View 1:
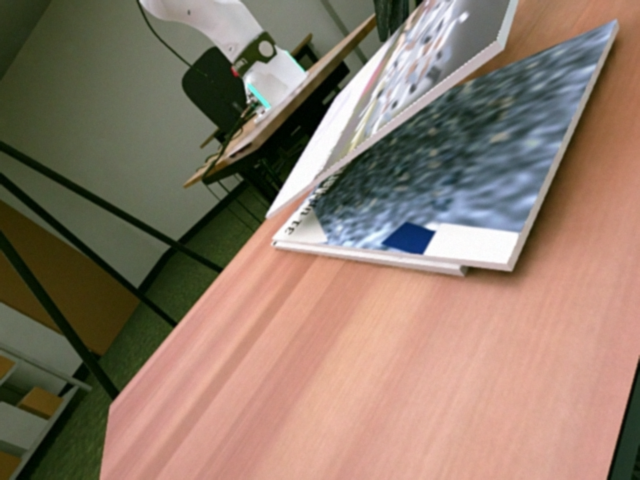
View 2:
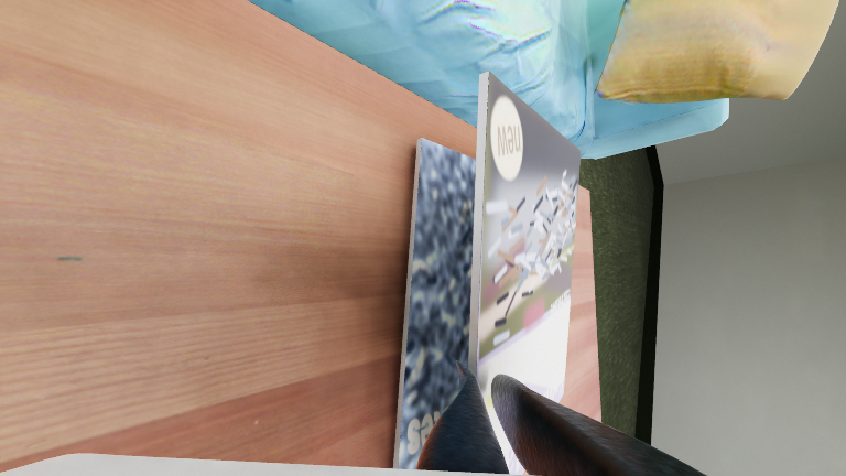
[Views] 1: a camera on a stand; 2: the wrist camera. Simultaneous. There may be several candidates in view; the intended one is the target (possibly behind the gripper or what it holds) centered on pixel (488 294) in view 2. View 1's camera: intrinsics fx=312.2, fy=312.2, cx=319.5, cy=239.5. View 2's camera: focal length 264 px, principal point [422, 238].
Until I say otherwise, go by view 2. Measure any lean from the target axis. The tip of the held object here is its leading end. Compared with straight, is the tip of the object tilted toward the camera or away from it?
The tip is tilted 9° toward the camera.
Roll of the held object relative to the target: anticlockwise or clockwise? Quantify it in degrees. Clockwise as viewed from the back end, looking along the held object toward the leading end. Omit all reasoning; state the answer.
10° anticlockwise
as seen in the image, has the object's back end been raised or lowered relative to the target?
it's been lowered.
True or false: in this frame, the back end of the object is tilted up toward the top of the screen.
False
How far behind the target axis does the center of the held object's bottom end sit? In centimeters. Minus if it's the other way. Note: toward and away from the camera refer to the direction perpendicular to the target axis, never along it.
-2.0
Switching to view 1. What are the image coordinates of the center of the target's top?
[398, 157]
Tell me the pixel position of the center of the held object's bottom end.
[374, 90]
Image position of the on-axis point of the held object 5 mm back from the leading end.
[370, 86]
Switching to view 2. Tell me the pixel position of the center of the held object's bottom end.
[535, 300]
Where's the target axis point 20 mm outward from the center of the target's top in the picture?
[506, 296]
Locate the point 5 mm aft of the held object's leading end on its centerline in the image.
[542, 302]
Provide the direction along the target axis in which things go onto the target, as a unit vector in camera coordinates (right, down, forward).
[-0.66, 0.06, 0.74]
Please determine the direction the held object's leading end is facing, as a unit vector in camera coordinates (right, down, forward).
[-0.75, -0.08, 0.65]
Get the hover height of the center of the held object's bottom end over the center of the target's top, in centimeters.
5.7
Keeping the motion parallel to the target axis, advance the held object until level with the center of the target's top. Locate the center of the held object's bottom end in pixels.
[475, 293]
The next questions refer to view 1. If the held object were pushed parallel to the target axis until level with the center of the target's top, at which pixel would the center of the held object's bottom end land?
[410, 142]
